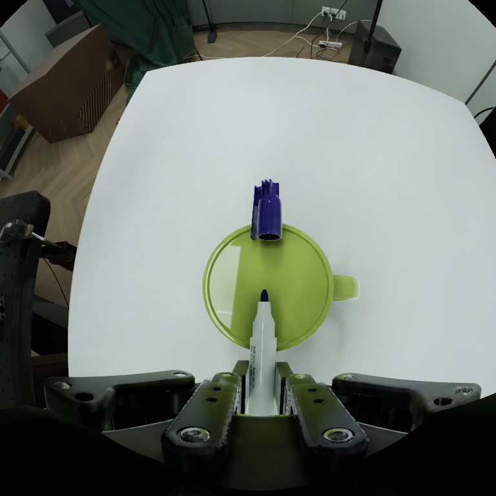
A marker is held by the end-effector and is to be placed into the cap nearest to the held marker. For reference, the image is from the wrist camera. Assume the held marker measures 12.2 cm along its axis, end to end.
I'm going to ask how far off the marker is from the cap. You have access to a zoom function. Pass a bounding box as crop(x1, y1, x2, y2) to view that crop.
crop(200, 200, 350, 350)
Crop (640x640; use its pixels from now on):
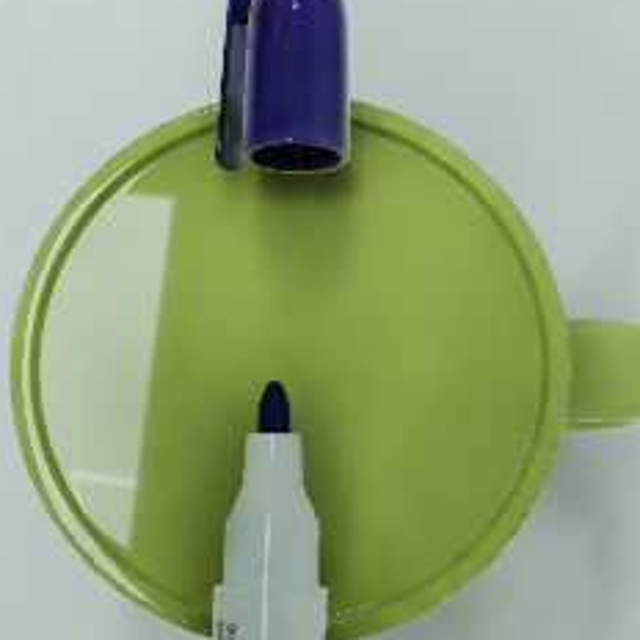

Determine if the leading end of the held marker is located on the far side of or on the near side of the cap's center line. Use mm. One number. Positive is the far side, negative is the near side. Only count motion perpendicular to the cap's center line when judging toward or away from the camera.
0

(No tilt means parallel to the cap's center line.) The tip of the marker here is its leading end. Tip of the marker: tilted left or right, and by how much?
Left by 2°

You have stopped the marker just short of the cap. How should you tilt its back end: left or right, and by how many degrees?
Left, 2°
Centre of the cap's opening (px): [295, 158]
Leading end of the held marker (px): [274, 379]
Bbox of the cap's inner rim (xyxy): [250, 143, 341, 171]
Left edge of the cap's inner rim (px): [249, 156]
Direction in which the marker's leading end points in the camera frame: [0.03, -0.96, 0.28]
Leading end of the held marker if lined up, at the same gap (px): [287, 380]
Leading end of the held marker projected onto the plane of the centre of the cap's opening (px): [283, 157]
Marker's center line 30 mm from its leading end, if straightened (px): [263, 598]
